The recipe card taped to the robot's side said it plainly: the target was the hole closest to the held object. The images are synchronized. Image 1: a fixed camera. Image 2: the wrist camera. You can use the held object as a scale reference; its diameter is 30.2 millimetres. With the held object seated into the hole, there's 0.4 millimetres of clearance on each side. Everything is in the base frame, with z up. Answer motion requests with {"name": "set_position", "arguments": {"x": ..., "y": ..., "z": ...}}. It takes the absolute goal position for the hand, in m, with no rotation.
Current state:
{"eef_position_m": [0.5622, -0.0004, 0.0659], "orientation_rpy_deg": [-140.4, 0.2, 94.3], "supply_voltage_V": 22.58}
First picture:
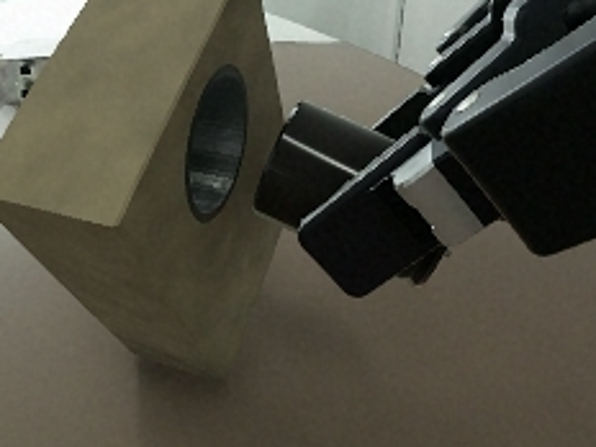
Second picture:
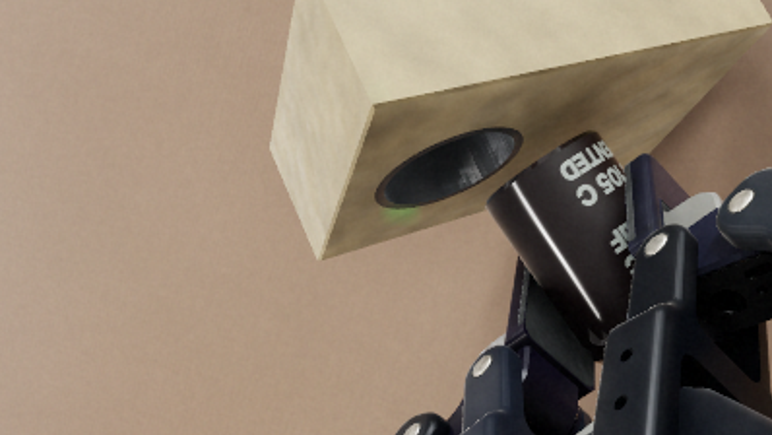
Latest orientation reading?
[-140.4, 0.2, 94.3]
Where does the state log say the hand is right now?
[0.5622, -0.0004, 0.0659]
